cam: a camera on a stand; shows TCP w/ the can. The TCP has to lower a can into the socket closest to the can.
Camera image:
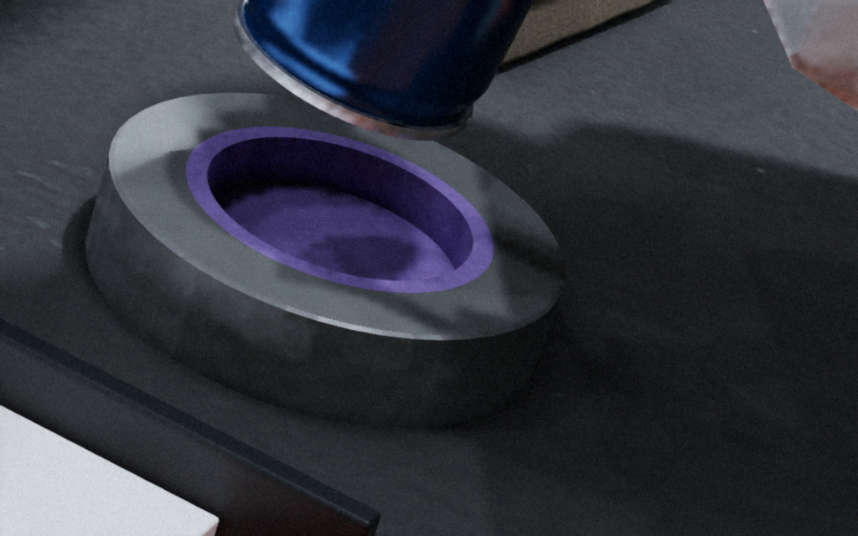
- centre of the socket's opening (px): (341, 206)
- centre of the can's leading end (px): (351, 66)
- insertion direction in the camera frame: [-0.29, 0.84, 0.45]
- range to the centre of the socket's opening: 53.5 cm
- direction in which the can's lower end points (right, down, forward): [-0.42, 0.79, 0.44]
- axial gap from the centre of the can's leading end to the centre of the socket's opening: 33.4 mm
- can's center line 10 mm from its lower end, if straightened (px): (365, 22)
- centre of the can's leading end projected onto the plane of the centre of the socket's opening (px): (306, 209)

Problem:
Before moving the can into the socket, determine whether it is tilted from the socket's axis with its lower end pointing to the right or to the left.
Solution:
left

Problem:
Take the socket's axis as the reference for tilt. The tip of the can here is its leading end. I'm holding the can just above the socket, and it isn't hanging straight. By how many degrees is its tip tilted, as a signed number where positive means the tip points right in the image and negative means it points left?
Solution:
-8°

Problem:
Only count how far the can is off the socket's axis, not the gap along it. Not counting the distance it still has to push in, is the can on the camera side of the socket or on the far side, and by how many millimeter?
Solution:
On the camera side, 6.5 mm.

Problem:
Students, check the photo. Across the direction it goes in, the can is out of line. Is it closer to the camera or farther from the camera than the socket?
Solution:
Closer

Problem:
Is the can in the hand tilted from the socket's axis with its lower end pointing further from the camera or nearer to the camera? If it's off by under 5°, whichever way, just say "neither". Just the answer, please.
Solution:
neither
